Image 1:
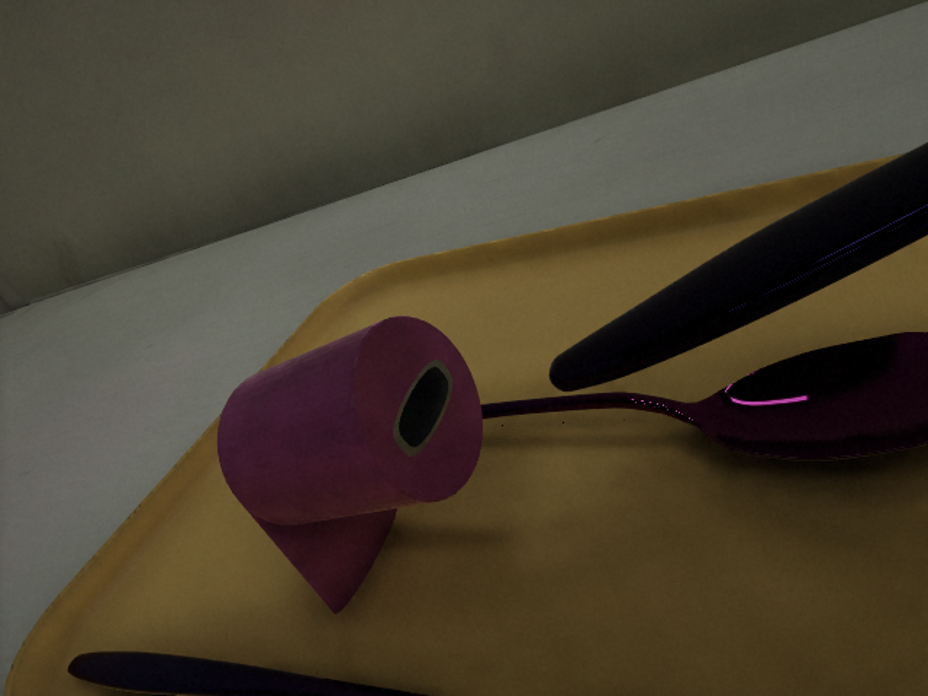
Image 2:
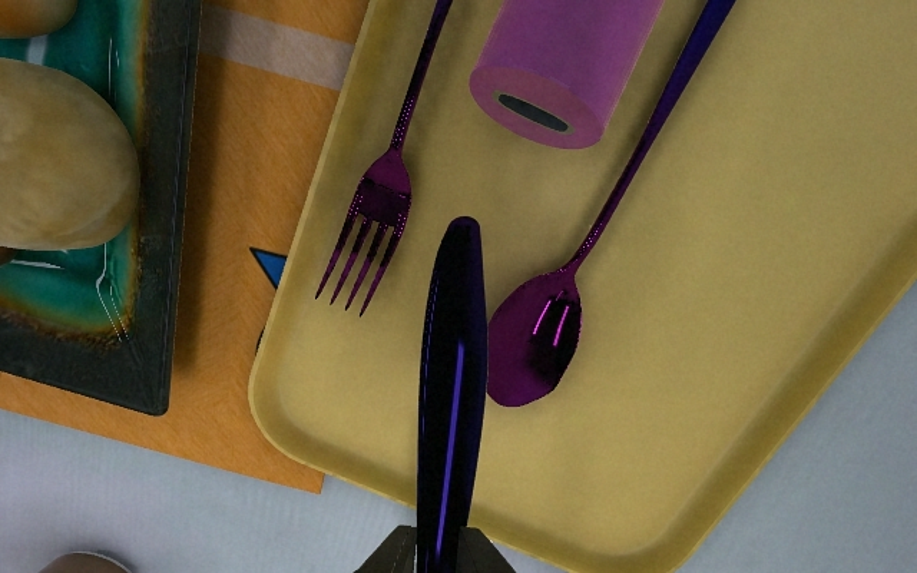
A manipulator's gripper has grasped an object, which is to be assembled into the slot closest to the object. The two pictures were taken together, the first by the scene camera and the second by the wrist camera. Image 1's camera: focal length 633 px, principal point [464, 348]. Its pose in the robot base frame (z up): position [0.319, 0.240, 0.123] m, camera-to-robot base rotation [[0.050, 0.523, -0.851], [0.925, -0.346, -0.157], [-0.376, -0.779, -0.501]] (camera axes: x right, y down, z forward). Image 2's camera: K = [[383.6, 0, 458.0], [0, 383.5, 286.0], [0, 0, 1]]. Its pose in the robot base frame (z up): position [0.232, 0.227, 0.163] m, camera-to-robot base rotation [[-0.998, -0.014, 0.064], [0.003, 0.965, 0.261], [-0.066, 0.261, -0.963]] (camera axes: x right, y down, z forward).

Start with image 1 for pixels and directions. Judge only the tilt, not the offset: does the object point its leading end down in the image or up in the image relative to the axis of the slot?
down
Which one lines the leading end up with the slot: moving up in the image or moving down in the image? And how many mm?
up, 1.7 mm
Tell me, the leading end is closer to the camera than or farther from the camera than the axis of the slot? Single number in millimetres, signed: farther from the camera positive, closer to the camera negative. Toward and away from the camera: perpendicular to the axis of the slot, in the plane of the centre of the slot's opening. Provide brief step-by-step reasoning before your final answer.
Image 1: leading end at [550, 380], slot at [425, 405]
Image 2: leading end at [465, 215], slot at [533, 113]
Let g be the gap along the axis, d the offset away from image 1's camera, and s the offset downward in image 1
s ≈ 1.7 mm
In image 1 it looks 20.3 mm out along the axis: 0.76 g + 0.65 d - 0.01 s = 20.3
In image 2 it looks -5.1 mm across the axis (right is positive): 0.81 d - 0.59 s = -5.1
Solving: g = 31.1 mm, d = -5.1 mm
Final answer: -5.1
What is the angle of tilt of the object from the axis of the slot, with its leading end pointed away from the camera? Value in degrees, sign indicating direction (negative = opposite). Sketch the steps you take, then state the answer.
If it were straight, the object would be seen about 61° from end-on
It's seen about 77° from end-on
Its tail end leans 77 - 61 = 16° farther from the camera, so its leading end points closer to the camera
Final answer: -16
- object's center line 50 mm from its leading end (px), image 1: [873, 213]
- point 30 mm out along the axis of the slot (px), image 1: [556, 367]
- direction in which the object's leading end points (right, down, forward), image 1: [-0.83, 0.46, 0.31]
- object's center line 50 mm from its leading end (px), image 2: [451, 405]
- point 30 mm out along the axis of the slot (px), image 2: [484, 220]
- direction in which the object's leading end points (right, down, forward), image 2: [0.08, -1.00, -0.06]
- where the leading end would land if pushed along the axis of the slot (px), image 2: [516, 102]
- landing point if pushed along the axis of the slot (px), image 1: [410, 418]
